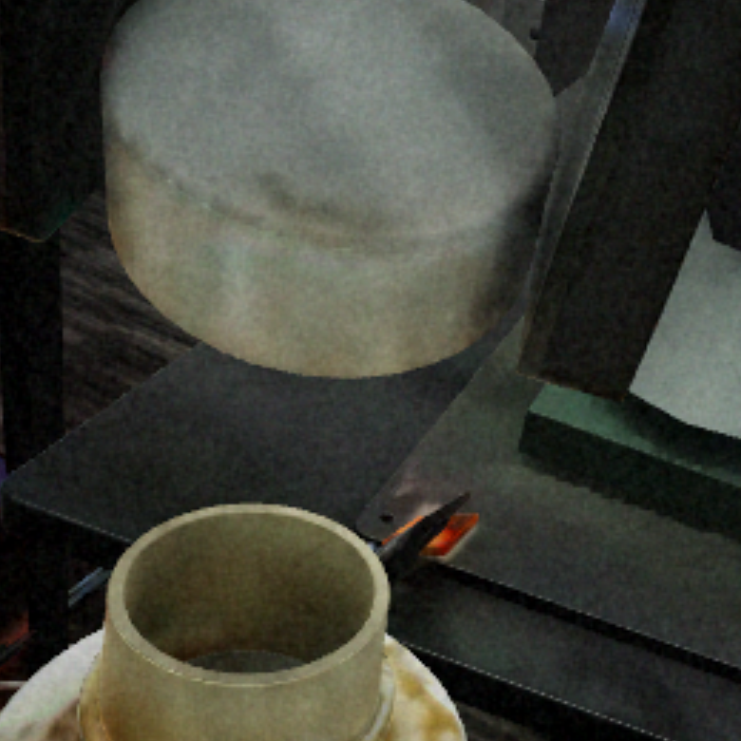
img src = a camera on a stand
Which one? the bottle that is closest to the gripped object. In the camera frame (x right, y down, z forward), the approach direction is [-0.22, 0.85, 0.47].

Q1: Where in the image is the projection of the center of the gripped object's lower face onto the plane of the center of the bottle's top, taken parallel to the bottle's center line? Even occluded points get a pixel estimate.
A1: (292, 584)
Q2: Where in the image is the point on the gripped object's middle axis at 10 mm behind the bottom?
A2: (345, 99)
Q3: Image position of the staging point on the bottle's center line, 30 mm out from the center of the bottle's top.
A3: (283, 239)
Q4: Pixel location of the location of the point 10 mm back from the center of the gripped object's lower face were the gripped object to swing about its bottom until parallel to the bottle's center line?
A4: (347, 69)
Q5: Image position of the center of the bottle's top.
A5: (254, 583)
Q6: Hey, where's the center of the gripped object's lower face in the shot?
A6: (331, 217)
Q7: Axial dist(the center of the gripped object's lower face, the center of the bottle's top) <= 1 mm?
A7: No
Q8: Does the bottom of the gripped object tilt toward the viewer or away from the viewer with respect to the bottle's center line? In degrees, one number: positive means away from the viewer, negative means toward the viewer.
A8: 22
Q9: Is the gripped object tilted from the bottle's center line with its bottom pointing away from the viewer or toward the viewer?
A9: Away
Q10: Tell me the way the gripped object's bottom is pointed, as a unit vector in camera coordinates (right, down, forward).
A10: [-0.28, 0.60, 0.75]
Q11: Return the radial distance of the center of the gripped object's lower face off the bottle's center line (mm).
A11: 2.9 mm
